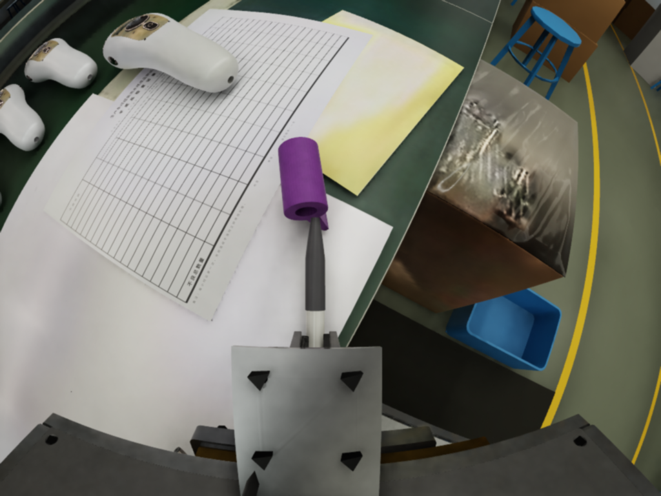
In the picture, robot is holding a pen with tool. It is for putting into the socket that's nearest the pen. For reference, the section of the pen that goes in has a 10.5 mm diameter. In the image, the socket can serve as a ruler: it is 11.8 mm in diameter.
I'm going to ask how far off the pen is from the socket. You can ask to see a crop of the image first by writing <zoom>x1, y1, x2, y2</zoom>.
<zoom>250, 190, 360, 300</zoom>
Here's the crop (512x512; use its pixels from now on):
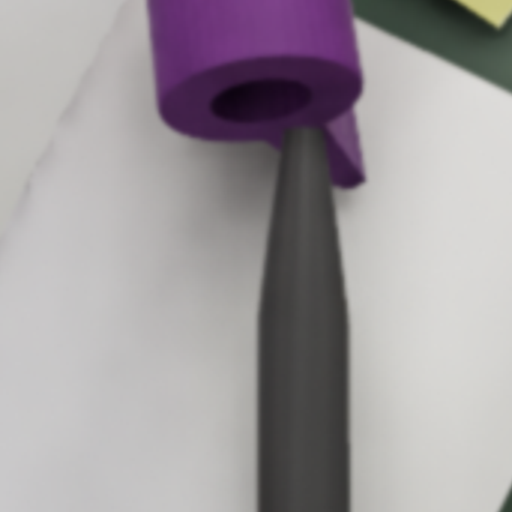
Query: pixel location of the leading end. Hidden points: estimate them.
[303, 128]
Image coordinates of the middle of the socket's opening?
[261, 101]
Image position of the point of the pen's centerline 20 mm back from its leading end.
[303, 301]
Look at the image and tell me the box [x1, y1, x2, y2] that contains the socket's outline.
[210, 79, 312, 122]
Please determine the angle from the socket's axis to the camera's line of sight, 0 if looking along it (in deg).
66
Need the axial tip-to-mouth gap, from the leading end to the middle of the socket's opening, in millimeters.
3.1
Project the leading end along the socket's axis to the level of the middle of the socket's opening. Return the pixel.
[299, 103]
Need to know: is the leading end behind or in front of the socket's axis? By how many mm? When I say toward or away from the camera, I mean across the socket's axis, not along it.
2.2 mm behind
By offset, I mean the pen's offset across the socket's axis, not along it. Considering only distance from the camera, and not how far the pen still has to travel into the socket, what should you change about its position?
Move it closer to the camera
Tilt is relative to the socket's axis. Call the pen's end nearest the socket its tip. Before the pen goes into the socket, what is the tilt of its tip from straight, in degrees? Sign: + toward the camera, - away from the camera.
+12°
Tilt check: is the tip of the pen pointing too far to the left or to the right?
right
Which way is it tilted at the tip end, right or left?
right
